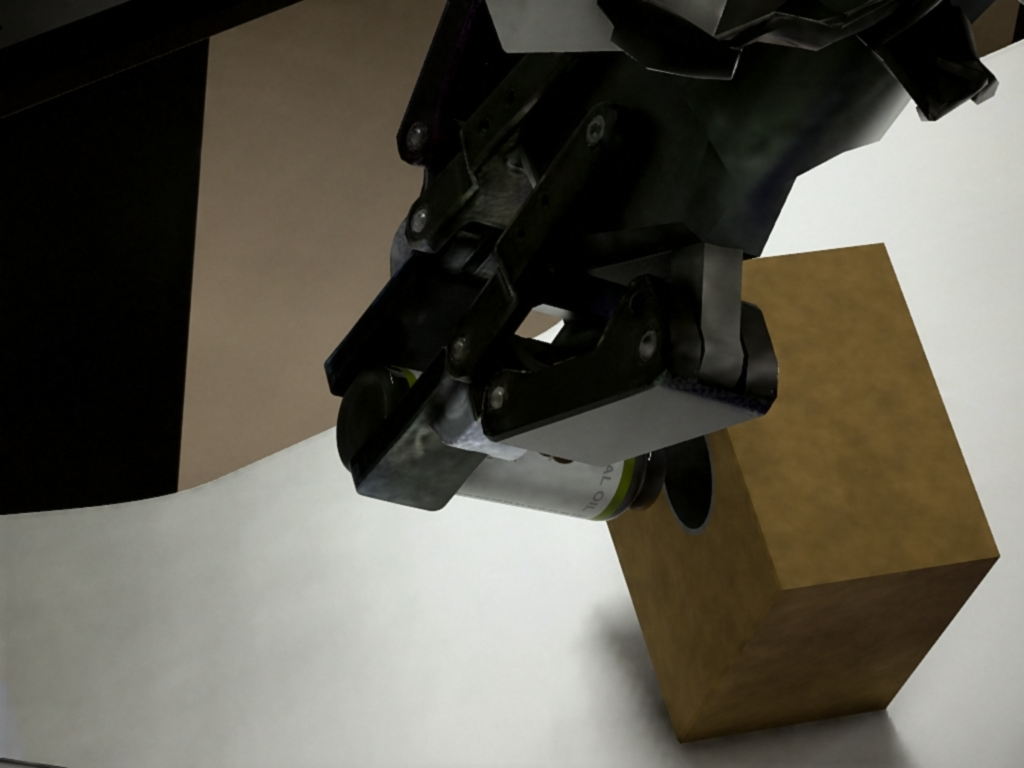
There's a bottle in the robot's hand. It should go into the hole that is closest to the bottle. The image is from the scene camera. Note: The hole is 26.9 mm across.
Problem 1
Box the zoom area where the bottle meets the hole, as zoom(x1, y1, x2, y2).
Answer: zoom(250, 268, 750, 768)
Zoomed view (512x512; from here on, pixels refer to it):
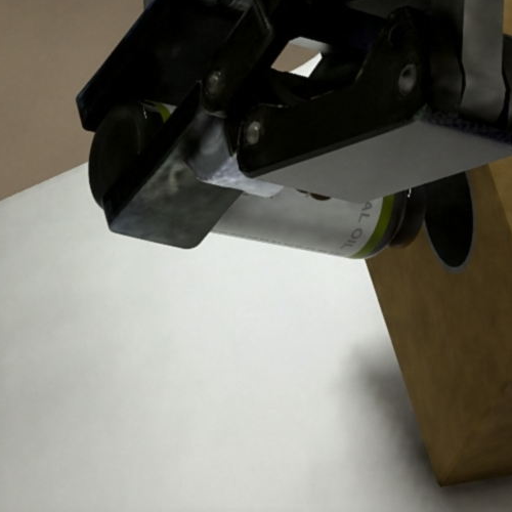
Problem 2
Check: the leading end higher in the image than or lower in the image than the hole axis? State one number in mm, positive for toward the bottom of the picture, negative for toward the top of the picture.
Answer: 0.3
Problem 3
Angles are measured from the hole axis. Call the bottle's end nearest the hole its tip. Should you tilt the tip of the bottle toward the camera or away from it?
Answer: toward
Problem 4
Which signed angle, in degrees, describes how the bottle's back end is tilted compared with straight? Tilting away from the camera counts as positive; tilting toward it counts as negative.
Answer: -13°
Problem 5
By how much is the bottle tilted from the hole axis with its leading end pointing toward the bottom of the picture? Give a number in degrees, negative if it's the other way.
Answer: 16
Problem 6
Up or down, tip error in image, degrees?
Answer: Down 16°
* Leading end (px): (404, 210)
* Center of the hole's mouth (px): (446, 203)
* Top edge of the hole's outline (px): (437, 139)
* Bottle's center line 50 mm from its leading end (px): (200, 171)
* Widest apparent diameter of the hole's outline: 128 px
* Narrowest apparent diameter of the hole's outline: 49 px
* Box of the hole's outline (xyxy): [420, 139, 473, 267]
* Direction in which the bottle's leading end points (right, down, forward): [0.84, 0.17, 0.52]
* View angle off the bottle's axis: 57°
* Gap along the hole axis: 9.5 mm
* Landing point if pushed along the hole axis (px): (445, 205)
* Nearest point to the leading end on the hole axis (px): (404, 209)
